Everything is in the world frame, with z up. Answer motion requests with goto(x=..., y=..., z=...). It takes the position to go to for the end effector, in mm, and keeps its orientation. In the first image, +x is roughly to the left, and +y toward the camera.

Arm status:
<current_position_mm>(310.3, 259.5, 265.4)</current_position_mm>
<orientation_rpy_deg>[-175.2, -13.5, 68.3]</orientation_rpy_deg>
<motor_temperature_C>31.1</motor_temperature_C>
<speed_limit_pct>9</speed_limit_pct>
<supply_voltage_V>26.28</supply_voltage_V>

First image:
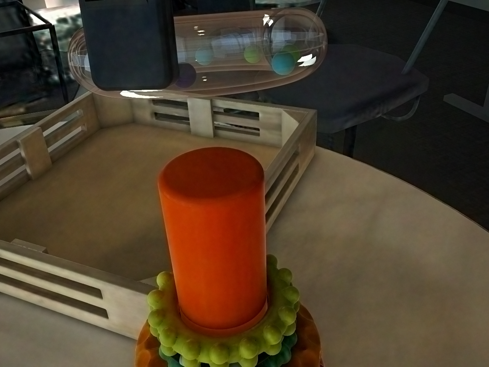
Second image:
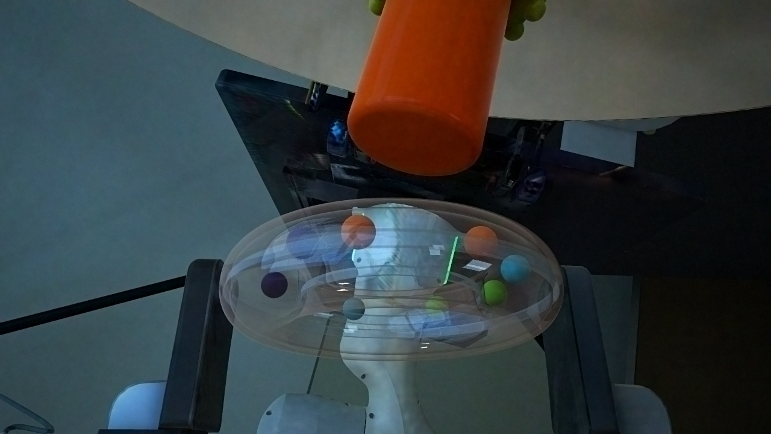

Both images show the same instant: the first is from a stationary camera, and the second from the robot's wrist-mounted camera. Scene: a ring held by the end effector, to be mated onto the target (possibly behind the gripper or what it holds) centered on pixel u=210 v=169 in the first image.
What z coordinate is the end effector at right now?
265.4
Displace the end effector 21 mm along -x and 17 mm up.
goto(x=289.3, y=259.5, z=282.4)
